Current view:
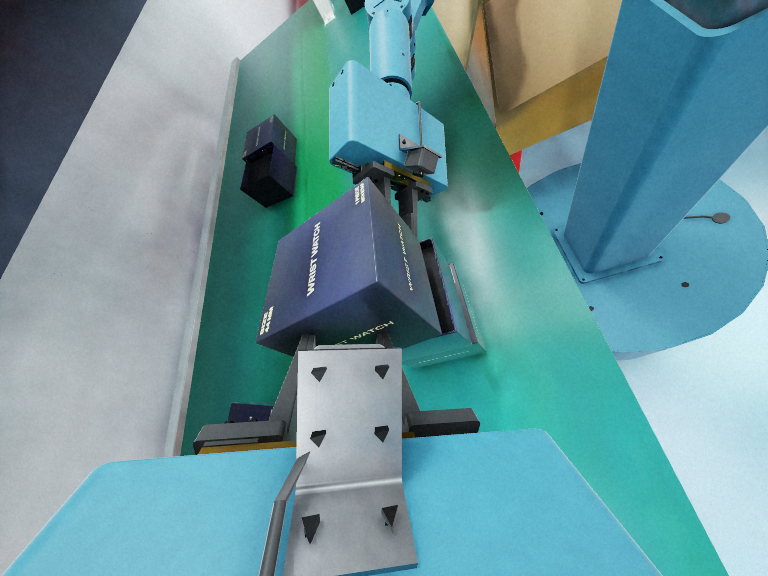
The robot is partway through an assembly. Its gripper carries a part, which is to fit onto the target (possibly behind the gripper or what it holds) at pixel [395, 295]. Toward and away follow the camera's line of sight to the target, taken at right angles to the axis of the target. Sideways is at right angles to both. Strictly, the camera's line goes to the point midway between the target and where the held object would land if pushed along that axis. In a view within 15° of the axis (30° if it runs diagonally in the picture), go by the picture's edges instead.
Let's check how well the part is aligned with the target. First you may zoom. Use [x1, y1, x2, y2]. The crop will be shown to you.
[230, 140, 520, 430]
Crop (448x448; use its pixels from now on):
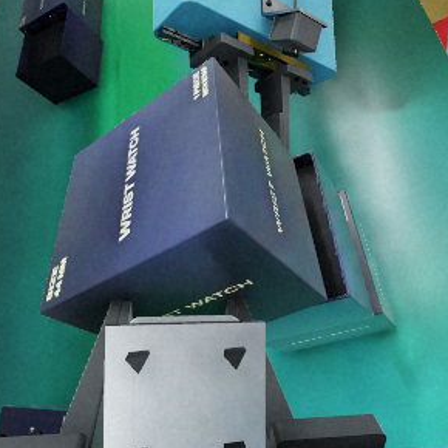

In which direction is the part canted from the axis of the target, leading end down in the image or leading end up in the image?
Down

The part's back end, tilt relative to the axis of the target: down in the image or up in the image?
Up

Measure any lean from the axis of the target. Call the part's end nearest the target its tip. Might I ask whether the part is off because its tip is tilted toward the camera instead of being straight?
Yes

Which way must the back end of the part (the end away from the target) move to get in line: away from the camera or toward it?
Toward it

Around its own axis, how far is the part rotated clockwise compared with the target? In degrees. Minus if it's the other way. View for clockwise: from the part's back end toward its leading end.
-3.7

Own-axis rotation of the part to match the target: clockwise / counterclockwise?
Clockwise

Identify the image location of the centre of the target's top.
[255, 240]

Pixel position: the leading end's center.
[231, 252]

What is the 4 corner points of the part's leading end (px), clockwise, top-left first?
[168, 220], [292, 153], [328, 301], [165, 360]

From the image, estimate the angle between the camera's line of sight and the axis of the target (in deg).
30.2 degrees

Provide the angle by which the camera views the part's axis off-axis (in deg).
45.6 degrees

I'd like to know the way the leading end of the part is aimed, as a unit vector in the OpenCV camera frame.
[0.56, 0.46, 0.68]

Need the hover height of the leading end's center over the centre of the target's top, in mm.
15.3 mm

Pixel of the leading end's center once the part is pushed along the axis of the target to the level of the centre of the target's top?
[243, 259]

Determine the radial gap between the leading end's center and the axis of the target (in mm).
12.7 mm
